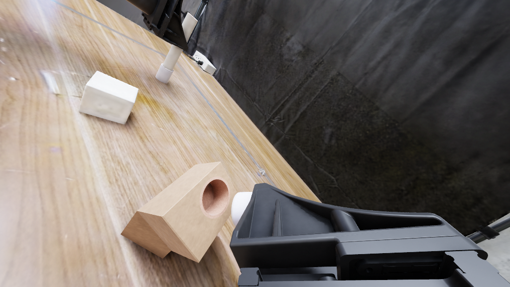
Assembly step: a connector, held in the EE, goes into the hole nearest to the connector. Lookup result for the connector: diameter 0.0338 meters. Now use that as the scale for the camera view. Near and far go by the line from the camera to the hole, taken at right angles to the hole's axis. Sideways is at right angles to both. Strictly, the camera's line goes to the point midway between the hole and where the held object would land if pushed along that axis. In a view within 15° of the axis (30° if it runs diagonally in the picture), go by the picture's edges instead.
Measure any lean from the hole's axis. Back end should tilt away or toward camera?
toward

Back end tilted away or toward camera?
away

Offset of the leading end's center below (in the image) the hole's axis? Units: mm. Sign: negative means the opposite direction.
10.4

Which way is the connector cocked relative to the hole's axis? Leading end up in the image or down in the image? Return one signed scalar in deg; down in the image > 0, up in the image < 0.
4

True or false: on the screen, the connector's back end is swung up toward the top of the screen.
True

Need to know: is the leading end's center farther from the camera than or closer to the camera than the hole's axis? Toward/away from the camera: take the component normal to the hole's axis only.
farther

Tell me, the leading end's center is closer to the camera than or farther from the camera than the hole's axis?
farther
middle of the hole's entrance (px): (216, 196)
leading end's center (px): (238, 209)
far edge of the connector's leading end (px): (244, 209)
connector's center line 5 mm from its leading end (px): (242, 209)
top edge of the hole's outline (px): (219, 179)
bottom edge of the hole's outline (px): (213, 215)
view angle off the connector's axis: 65°
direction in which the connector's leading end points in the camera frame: [-0.94, 0.12, 0.31]
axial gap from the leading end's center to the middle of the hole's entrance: 23.5 mm
